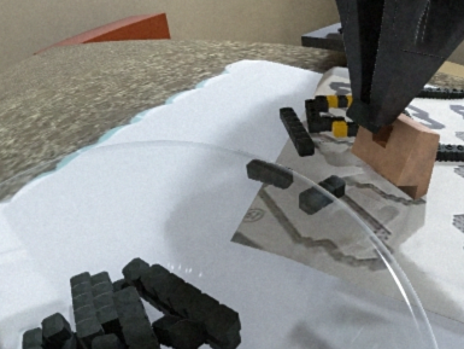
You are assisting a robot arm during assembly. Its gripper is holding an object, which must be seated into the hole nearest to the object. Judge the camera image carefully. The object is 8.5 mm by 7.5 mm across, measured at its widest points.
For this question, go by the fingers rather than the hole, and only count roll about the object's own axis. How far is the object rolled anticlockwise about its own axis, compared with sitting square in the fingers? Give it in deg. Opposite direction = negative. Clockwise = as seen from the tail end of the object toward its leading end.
-1
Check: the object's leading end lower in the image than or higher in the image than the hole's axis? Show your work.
Leading end at [376, 122], hole at [381, 132]
Gap along the axis ≈ 2.3 mm
Pushed straight in, it lands at [379, 123]
Its miss has a component of 8.9 px toward the top of the picture
Scale that way ≈ 2.38 px/mm
Offset = 8.9 / 2.38 = 3.7 mm
=> higher
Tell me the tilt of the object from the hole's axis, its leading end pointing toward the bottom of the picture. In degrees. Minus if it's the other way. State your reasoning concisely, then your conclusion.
Leading end at [376, 122]
10 mm back along its center line: [362, 114]
If it were straight, that would be at [360, 120]
The difference has a component of 6.4 px toward the top of the picture
At about 2.51 px/mm, that's 6.4 / 2.51 = 2.5 mm
Its tail end leans asin(2.5 / 10) = 14° that way, so its leading end points toward the bottom of the picture
=> 14
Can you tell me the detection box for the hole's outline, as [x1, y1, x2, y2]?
[371, 118, 393, 147]
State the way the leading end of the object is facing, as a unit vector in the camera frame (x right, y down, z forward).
[0.82, 0.16, 0.55]
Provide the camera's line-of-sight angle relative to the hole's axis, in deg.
37°
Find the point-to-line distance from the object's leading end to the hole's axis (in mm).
4.1 mm
